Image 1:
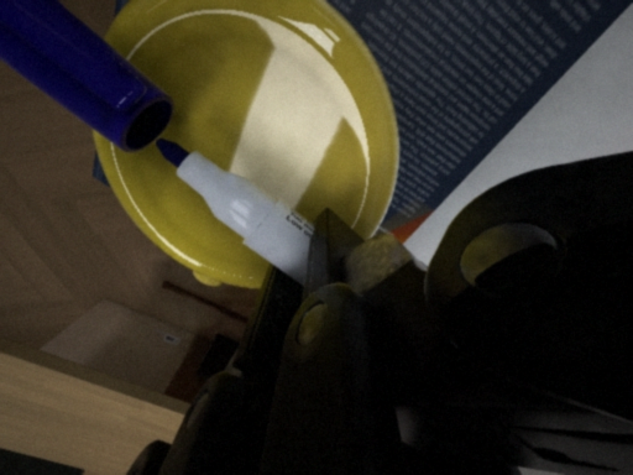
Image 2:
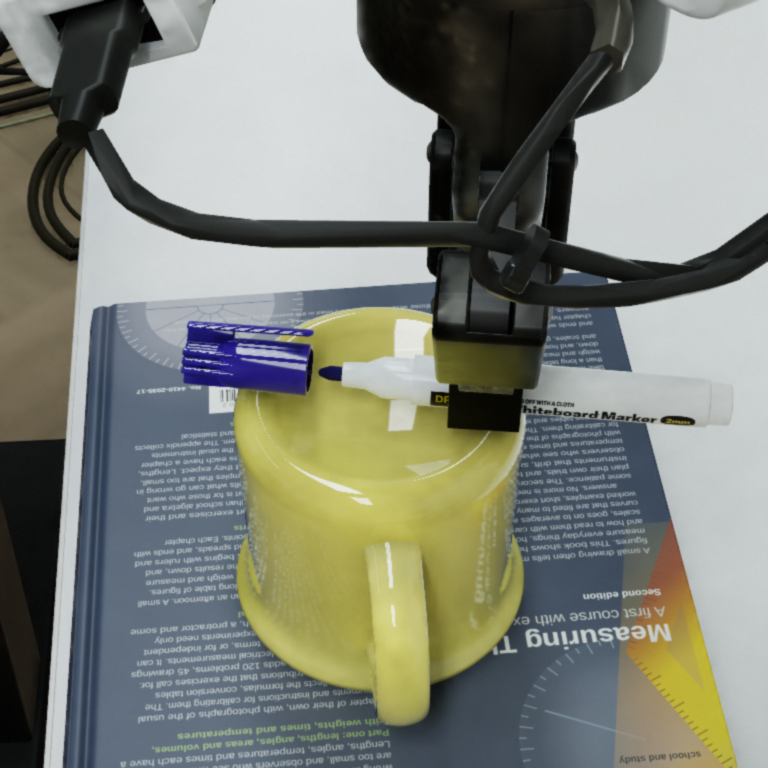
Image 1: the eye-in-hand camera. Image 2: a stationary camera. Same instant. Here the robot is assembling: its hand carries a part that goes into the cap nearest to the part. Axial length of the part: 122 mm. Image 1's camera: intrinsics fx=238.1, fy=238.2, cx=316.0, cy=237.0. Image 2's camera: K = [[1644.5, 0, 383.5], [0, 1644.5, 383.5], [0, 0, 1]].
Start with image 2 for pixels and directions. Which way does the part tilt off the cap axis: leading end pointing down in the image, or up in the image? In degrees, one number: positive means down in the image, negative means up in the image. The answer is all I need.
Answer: 1

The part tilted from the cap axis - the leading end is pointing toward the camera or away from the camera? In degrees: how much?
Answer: 0°

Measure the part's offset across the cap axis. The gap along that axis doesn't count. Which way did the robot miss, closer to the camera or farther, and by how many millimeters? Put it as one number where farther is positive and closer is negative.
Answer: -1.6 mm

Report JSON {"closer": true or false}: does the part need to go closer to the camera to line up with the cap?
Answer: {"closer": false}
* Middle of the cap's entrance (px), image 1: (150,125)
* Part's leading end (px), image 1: (156,140)
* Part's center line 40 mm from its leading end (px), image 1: (294,245)
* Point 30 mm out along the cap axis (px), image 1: (259,212)
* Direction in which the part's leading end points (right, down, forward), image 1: [-0.74, -0.60, -0.30]
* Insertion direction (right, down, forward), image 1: [-0.73, -0.60, -0.32]
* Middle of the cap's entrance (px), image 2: (309,370)
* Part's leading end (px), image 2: (317,372)
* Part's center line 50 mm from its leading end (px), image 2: (485,385)
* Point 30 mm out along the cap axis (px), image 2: (409,380)
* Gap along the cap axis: 2.7 mm
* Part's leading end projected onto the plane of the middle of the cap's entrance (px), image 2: (308,371)
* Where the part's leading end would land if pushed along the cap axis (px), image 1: (145,130)
